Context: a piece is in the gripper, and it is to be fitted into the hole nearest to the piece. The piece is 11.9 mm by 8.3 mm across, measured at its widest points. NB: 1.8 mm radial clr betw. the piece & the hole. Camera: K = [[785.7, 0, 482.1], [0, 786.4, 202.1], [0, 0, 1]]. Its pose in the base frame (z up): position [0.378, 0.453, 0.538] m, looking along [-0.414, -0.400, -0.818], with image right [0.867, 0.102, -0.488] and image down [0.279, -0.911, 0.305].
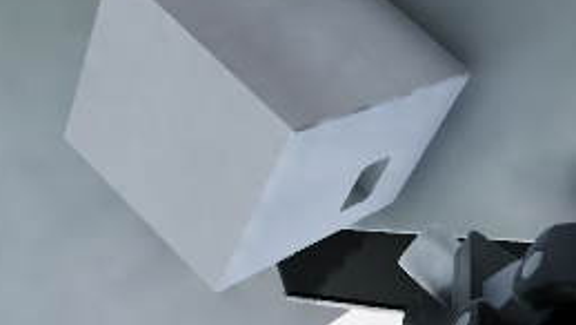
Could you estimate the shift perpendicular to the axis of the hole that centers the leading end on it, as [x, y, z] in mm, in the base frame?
[0.0, -0.1, -2.8]

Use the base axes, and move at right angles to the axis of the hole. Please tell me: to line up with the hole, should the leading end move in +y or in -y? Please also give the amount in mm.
0 mm

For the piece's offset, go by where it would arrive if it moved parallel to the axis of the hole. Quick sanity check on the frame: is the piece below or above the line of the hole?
Below

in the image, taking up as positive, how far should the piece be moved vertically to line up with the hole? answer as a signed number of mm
+2 mm

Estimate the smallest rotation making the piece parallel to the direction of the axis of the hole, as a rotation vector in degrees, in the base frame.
[0, -1, 1]

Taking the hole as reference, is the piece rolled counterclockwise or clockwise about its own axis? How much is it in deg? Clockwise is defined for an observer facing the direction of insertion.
Clockwise, 17 degrees

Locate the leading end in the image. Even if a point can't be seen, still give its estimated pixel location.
[417, 241]

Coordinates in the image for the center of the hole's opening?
[366, 183]

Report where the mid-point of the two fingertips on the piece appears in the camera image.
[476, 295]

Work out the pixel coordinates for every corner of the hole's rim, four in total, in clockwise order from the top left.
[363, 167], [394, 154], [368, 198], [337, 213]

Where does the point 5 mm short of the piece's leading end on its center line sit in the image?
[432, 255]

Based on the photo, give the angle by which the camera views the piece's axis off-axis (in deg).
79 degrees

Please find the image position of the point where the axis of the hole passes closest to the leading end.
[423, 237]

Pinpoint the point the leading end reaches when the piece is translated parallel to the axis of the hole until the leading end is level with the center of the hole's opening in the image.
[359, 186]

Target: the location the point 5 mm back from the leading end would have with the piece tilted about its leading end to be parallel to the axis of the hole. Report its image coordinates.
[432, 255]
